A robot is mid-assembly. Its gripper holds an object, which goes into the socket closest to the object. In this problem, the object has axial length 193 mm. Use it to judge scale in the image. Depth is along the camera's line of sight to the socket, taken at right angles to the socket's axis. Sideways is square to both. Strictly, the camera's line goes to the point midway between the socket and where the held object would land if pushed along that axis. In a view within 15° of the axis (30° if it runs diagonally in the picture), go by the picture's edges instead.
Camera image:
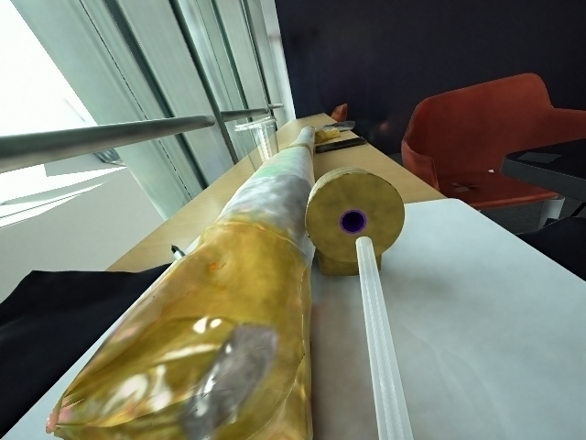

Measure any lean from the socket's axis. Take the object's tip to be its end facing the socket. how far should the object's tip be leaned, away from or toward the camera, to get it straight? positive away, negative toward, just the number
+15°

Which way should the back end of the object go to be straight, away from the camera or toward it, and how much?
Toward the camera, 15 degrees.

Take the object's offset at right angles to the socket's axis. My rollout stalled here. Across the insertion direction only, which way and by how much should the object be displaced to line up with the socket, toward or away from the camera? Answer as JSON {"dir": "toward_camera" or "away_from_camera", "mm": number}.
{"dir": "toward_camera", "mm": 4.7}

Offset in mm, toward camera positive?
-4.7 mm

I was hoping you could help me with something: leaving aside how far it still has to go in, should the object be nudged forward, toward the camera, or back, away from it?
forward

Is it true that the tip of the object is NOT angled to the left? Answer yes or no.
yes

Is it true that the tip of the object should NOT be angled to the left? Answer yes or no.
no

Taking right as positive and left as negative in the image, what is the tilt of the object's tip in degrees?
11°
